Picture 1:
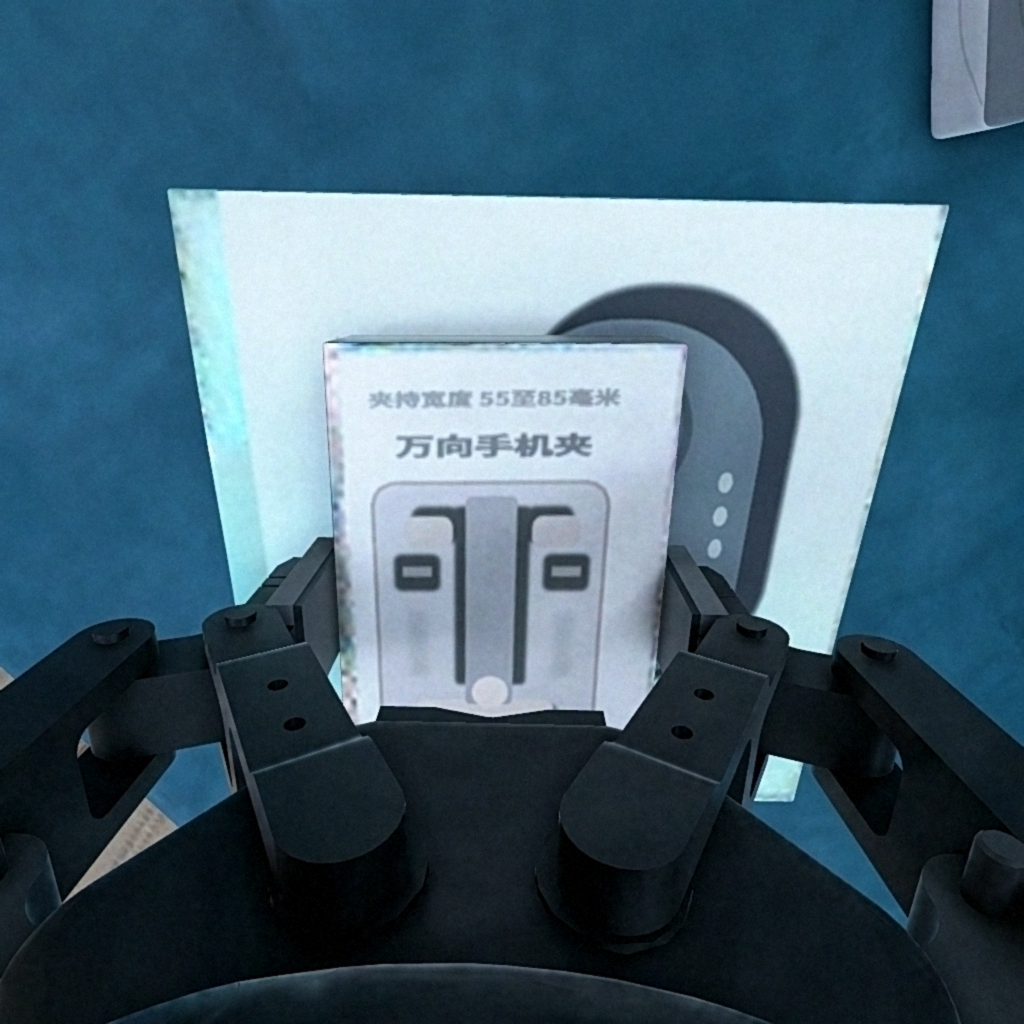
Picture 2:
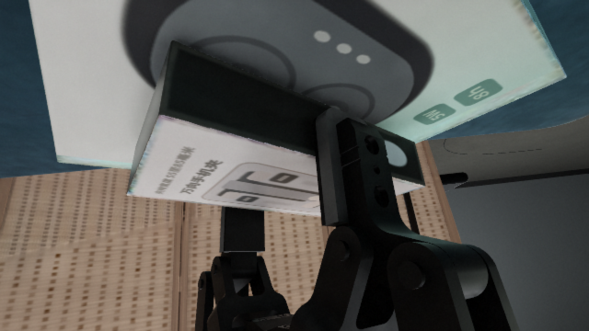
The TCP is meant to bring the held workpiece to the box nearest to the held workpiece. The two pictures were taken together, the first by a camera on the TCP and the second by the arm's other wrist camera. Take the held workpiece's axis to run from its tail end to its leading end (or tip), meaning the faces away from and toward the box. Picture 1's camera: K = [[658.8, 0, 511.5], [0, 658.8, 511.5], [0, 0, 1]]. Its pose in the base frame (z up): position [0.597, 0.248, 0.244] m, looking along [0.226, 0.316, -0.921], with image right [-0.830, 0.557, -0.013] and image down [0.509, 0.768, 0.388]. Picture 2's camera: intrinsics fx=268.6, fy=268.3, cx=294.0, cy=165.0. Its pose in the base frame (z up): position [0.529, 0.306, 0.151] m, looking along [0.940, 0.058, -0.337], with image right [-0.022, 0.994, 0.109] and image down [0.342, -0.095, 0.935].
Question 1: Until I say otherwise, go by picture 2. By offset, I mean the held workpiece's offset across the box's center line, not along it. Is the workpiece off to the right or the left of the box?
It's off to the left.

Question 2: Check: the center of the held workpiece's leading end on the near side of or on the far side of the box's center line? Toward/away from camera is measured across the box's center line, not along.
Far side

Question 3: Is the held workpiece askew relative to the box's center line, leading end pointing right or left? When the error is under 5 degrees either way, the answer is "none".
none

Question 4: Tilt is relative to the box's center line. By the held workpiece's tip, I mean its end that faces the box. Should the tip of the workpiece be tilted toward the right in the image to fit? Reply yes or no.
no
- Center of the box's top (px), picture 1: [541, 553]
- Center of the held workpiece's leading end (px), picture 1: [499, 566]
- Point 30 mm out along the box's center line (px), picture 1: [545, 616]
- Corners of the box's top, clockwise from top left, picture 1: [161, 184], [952, 202], [798, 804], [262, 790]
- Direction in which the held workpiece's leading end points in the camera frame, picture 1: [0.01, -0.32, 0.95]
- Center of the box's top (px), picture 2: [289, 123]
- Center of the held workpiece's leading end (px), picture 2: [280, 144]
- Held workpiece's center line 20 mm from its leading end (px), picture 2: [281, 185]
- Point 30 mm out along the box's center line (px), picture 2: [297, 188]
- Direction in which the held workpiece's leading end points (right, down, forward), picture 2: [-0.05, -0.92, 0.38]
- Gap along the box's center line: 5.6 mm
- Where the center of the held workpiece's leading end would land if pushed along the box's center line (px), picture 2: [279, 133]
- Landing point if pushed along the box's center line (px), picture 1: [500, 556]

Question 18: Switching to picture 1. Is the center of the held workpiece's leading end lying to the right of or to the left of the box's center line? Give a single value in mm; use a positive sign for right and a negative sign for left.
-10.4
